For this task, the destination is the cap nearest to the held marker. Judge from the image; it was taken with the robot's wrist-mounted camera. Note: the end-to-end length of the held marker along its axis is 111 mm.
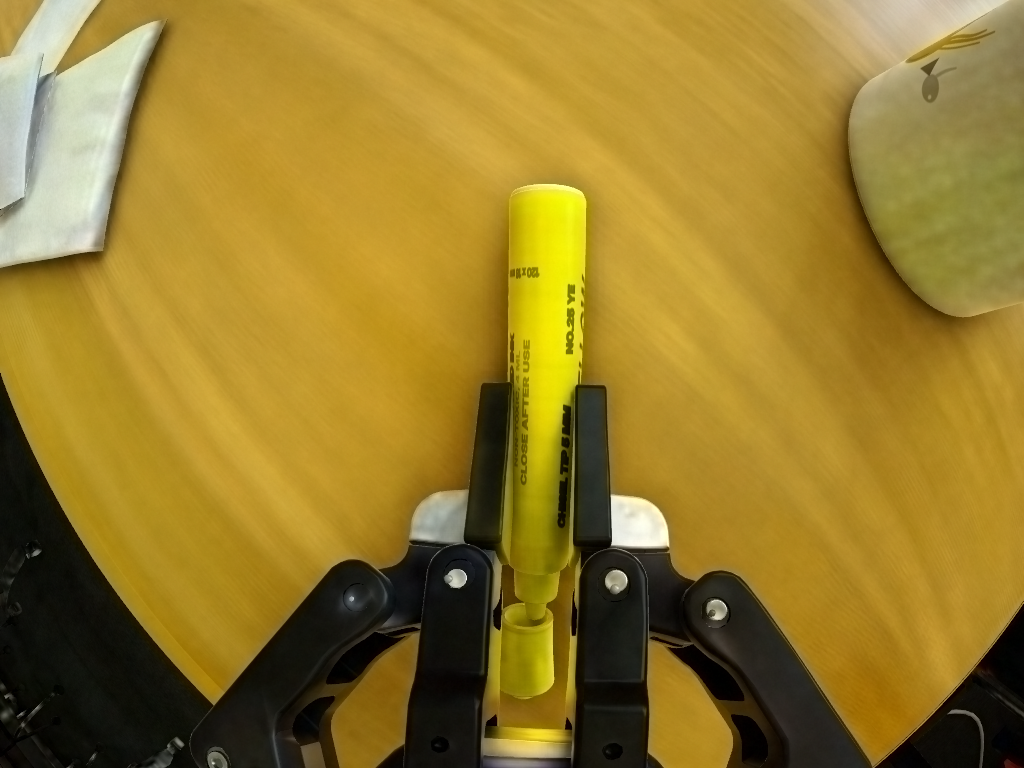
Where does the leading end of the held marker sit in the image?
[534, 620]
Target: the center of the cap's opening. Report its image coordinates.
[526, 615]
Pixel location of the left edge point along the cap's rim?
[504, 614]
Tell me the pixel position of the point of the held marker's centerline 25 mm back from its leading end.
[538, 541]
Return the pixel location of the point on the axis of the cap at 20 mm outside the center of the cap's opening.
[529, 554]
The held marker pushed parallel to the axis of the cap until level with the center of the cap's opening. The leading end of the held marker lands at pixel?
[534, 625]
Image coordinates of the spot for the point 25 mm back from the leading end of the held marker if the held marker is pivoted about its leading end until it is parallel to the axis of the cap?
[538, 539]
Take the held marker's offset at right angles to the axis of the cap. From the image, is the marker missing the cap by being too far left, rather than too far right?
No
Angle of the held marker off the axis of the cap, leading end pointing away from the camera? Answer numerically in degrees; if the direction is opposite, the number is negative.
+3
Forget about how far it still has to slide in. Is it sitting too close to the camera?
Yes
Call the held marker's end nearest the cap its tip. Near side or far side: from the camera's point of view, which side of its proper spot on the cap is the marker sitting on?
Near side
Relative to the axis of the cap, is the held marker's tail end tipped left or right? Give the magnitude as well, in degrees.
0 degrees
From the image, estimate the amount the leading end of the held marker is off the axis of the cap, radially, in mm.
6
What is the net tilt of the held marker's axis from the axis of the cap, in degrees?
3
